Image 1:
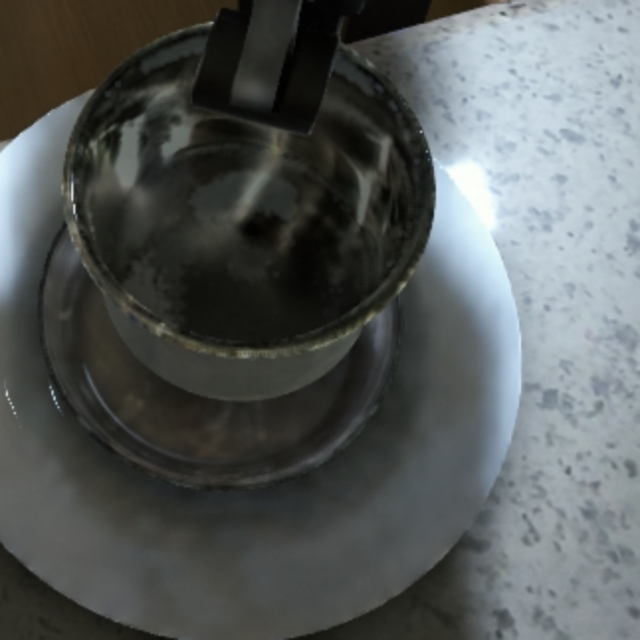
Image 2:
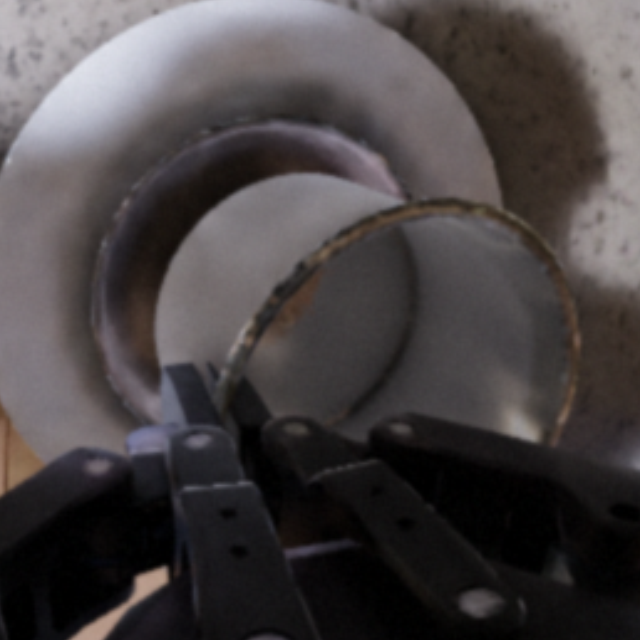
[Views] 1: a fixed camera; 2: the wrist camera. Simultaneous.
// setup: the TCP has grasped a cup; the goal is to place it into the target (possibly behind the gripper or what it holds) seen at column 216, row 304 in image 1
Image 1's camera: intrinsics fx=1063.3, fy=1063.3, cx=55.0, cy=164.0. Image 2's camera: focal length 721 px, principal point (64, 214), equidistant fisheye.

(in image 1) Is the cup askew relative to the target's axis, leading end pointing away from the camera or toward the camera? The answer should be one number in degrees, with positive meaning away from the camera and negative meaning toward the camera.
1

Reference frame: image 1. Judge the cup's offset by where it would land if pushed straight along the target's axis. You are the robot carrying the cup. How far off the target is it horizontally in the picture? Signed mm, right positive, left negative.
+5.3 mm

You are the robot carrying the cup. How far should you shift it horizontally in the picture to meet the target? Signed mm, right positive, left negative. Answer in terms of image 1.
-5.3 mm

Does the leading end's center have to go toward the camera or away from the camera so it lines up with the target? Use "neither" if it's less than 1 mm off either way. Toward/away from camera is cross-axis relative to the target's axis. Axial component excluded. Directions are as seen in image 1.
toward

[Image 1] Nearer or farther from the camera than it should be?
farther
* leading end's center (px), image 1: (234, 267)
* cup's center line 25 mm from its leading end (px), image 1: (237, 242)
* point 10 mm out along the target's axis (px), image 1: (216, 295)
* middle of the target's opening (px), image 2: (273, 298)
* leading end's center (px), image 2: (293, 315)
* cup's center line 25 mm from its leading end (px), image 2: (324, 341)
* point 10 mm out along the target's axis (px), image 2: (282, 306)
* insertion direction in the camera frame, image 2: [-0.06, -0.18, 0.98]
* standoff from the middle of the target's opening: 32.0 mm
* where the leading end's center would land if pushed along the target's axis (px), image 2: (262, 287)
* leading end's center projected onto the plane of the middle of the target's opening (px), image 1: (231, 296)
